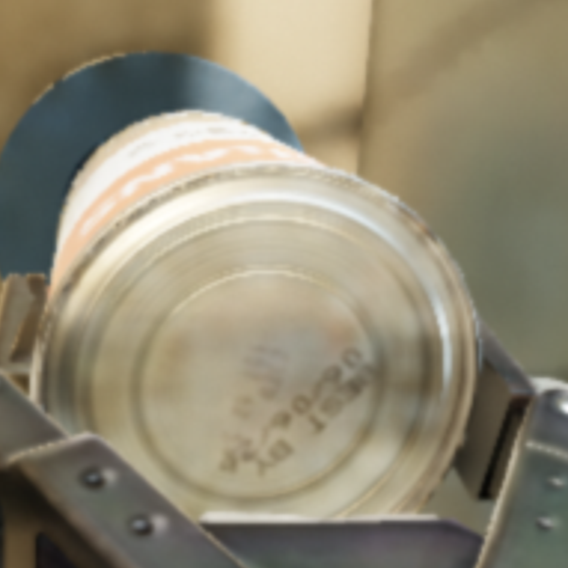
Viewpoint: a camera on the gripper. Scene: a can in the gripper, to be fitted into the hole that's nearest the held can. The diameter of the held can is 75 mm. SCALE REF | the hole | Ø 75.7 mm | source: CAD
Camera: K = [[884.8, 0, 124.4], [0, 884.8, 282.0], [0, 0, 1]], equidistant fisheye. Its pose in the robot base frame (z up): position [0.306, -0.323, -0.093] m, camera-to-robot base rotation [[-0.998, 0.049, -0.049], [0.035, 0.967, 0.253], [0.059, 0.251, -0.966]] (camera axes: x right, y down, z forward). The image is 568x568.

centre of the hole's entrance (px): (154, 218)
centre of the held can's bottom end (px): (191, 245)
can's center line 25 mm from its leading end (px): (202, 266)
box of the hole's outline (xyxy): [60, 124, 247, 309]
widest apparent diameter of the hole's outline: 188 px
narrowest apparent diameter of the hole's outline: 183 px
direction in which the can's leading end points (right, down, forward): [-0.03, -0.26, 0.97]
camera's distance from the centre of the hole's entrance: 35.5 cm

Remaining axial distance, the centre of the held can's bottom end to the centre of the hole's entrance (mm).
Can't tell exactly from nearly end-on: roughly 96 to 133 mm. A look from the side would help.
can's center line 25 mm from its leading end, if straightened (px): (204, 266)
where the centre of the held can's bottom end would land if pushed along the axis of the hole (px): (155, 188)

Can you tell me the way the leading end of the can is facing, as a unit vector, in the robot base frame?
[-0.03, 0.00, -1.00]

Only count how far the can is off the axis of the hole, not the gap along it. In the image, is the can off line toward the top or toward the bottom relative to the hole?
Toward the top

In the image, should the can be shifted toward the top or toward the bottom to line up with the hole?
Toward the bottom

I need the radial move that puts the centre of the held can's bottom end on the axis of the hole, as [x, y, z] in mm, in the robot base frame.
[0.9, 12.2, 0.0]

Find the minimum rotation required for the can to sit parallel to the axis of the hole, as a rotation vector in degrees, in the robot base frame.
[0, -2, 0]

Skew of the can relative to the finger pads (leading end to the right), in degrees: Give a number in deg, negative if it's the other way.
0

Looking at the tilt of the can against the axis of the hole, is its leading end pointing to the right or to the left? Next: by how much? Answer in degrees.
right, 2°

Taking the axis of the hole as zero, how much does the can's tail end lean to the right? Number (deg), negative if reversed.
-2

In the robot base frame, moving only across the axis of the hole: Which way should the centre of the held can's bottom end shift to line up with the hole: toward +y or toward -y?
+y
